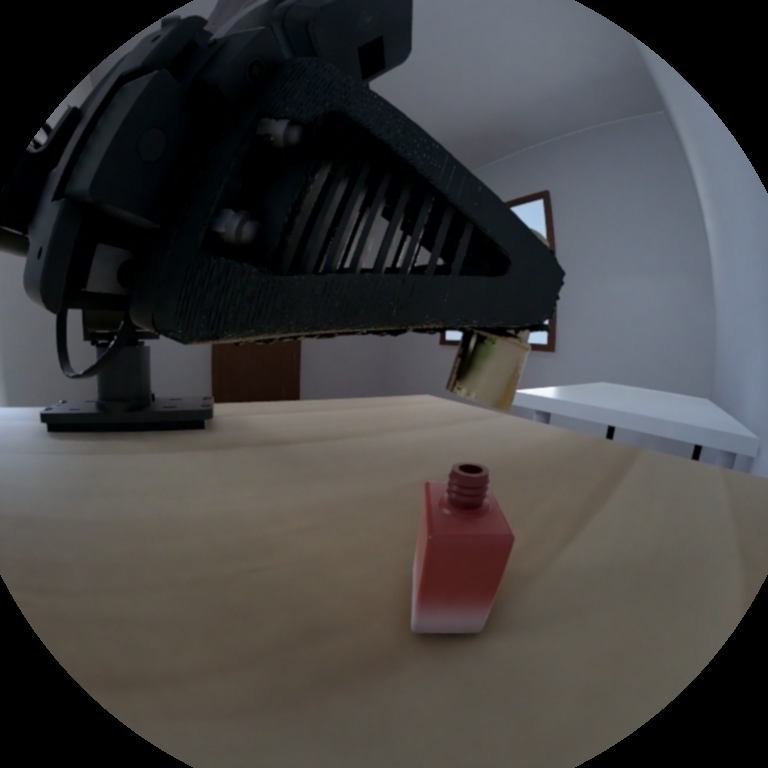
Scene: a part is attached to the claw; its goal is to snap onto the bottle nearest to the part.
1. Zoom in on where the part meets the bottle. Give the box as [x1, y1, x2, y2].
[370, 300, 610, 540]
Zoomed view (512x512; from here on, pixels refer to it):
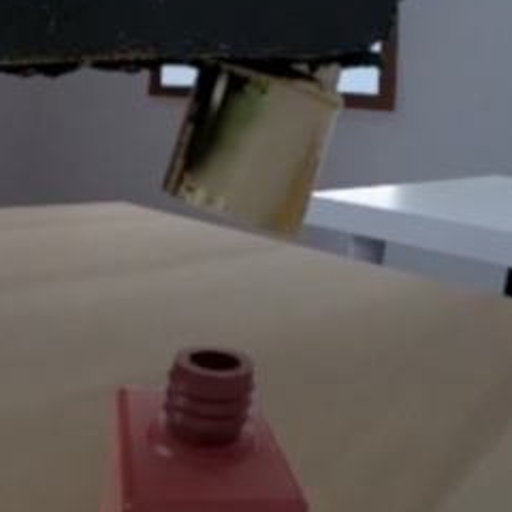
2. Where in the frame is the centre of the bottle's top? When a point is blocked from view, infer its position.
[214, 360]
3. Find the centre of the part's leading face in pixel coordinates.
[230, 210]
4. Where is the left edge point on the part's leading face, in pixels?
[161, 187]
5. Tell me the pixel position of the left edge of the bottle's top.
[173, 354]
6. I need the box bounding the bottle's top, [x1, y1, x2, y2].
[174, 345, 255, 377]
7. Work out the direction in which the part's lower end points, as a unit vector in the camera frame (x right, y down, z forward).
[-0.28, 0.95, 0.15]
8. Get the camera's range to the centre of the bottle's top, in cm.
7.9 cm
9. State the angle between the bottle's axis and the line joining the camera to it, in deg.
68°
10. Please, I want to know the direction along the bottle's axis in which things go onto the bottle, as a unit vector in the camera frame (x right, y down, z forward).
[-0.05, 0.99, 0.12]
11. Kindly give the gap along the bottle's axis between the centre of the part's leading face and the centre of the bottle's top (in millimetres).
19 mm
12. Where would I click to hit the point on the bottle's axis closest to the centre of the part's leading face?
[233, 210]
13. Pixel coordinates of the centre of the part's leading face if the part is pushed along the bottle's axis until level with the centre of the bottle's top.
[211, 359]
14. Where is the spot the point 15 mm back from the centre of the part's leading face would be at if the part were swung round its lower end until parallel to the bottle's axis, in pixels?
[240, 80]
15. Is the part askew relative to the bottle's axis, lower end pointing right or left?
Left
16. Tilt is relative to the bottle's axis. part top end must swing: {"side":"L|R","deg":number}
{"side":"L","deg":13}
